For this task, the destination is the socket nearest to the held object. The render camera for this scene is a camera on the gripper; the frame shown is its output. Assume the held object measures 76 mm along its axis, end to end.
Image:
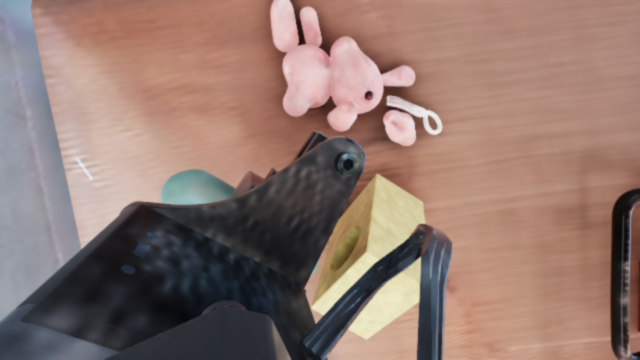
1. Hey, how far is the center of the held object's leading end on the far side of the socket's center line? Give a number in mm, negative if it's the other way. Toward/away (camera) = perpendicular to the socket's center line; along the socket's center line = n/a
-1
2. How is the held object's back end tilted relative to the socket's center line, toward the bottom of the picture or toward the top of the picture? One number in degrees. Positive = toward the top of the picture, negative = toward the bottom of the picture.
1
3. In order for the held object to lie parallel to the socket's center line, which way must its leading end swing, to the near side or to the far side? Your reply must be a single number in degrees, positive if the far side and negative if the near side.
-10
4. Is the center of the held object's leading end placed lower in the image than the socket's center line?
yes
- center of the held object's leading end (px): (314, 269)
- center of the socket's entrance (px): (344, 248)
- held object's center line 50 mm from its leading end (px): (222, 213)
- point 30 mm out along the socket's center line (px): (292, 217)
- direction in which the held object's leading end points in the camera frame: [0.79, 0.56, 0.26]
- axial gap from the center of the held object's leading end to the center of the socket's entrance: 9 mm
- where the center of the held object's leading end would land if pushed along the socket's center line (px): (329, 278)
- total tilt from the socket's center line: 11 degrees
